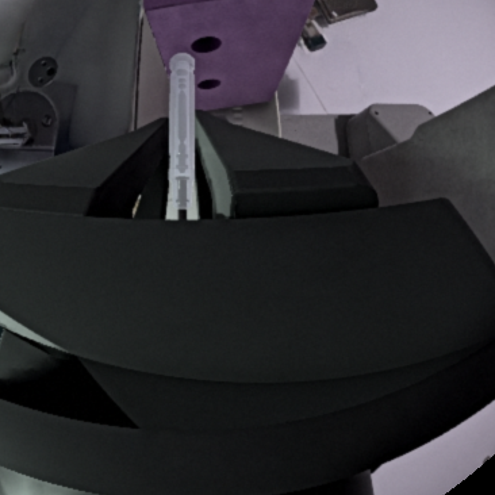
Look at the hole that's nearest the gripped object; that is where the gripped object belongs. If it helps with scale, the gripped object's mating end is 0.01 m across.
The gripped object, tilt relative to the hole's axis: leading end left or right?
right
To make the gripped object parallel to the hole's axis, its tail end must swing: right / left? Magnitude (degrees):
6.9° right
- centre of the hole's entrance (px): [206, 45]
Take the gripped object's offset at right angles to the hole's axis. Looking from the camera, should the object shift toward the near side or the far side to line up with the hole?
Near side
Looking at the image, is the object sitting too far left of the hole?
Yes
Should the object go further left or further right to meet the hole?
right
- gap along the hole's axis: 1.7 mm
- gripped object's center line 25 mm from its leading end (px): [182, 115]
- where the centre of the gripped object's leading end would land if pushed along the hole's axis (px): [181, 53]
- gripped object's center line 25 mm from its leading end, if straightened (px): [190, 115]
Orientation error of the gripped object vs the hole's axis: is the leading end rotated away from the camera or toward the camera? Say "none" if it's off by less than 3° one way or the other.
none
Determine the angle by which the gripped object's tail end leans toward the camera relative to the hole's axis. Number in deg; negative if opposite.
+2.0
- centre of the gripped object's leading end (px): [182, 57]
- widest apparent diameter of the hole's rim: 31 px
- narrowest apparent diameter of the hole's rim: 16 px
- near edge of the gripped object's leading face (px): [181, 51]
